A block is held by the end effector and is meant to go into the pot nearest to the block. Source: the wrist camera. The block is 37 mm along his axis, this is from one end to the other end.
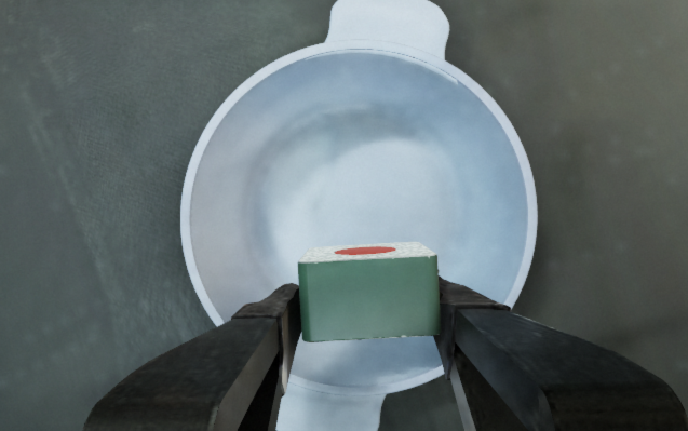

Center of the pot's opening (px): [357, 220]
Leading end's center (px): [365, 275]
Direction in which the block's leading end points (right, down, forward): [0.01, -0.04, 1.00]

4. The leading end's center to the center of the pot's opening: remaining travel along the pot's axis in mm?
Hard to tell from nearly end-on: roughly 0 to 11 mm. A side view would help.
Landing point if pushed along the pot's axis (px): [365, 274]
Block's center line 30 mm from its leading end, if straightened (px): [369, 294]
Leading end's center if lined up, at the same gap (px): [358, 220]

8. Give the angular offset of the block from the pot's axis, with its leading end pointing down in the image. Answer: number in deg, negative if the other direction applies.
0.5

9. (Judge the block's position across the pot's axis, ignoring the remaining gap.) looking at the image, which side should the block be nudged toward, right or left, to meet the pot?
left

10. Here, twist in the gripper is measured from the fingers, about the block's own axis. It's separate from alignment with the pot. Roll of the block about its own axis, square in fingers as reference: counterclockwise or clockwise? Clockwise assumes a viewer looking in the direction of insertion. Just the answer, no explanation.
Counterclockwise

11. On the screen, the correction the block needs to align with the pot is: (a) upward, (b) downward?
(a) upward
